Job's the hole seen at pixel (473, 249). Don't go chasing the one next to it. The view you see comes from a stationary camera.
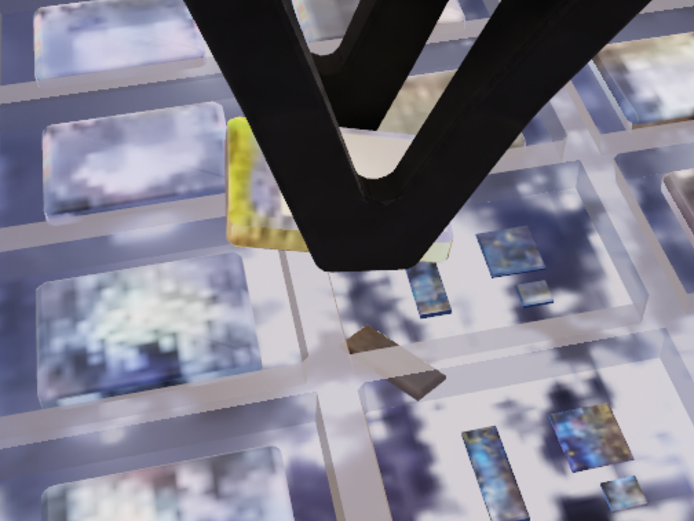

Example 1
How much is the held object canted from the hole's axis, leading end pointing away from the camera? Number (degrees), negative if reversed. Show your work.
If it were straight, the held object would be seen about 52° from end-on
It's seen about 53° from end-on
Its tail end leans 53 - 52 = 1° further from the camera, so its leading end points nearer to the camera
Answer: -1
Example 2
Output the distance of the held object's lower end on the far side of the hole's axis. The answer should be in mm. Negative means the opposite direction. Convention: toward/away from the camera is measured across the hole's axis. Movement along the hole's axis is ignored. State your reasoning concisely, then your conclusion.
Leading end at (333, 202), hole at (473, 249)
Gap along the axis ≈ 11.7 mm
Pushed straight in, it lands at (339, 261)
Its miss has a component of 4.3 px nearer to the camera
Scale that way ≈ 4.16 px/mm
Offset = 4.3 / 4.16 = 1.0 mm
Answer: -1.0
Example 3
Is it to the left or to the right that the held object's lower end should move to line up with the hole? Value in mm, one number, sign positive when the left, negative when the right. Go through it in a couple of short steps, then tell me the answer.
Leading end at (333, 202), hole at (473, 249)
Gap along the axis ≈ 11.7 mm
Pushed straight in, it lands at (339, 261)
Its miss has a component of 134.7 px to the left
Scale that way ≈ 6.38 px/mm
Offset = 134.7 / 6.38 = 21.1 mm
Answer: -21.1
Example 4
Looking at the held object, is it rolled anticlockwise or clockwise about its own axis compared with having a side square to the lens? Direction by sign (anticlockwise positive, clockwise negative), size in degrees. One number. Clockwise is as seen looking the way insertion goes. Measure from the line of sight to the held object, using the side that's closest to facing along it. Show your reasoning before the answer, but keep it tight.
Across its leading end, its midline runs from (224, 192) to (437, 211)
Square to the camera, that would run from (226, 180) to (438, 223)
So it's rolled about 11° anticlockwise
Answer: 11
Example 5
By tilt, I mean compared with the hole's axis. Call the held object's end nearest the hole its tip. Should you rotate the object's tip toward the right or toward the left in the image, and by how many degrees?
Toward the right, 13°
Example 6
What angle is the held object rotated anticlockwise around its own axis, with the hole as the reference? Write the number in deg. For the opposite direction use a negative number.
-6
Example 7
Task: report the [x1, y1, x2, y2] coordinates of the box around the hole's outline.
[309, 159, 652, 355]
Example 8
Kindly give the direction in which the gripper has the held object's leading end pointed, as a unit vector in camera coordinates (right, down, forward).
[-0.22, 0.75, 0.63]
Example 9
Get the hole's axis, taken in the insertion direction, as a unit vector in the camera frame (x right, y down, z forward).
[0.01, 0.74, 0.67]
